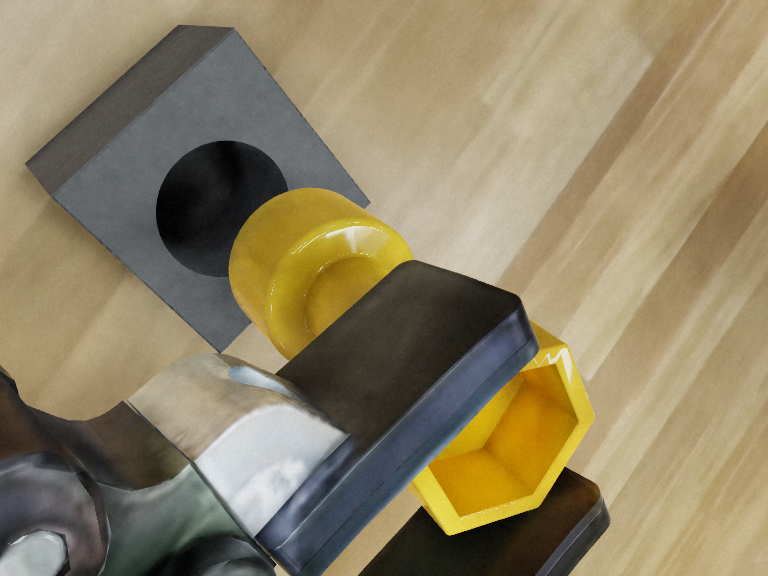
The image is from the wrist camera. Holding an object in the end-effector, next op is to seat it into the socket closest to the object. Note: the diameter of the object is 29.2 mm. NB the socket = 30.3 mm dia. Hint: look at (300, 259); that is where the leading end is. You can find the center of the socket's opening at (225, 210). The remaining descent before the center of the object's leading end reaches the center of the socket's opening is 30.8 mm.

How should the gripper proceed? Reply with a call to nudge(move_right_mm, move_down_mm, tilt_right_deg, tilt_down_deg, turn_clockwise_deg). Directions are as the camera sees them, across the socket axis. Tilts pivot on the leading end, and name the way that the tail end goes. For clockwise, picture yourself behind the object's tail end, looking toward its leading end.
nudge(-4.2, -3.8, 1, -5, 0)
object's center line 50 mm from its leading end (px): (437, 381)
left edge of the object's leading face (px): (226, 270)
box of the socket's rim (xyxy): [155, 140, 289, 276]
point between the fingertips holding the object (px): (518, 389)
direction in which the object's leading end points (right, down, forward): [-0.47, -0.37, 0.80]
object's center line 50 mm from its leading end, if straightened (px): (443, 350)
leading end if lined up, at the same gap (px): (279, 243)
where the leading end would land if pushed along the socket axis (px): (245, 224)
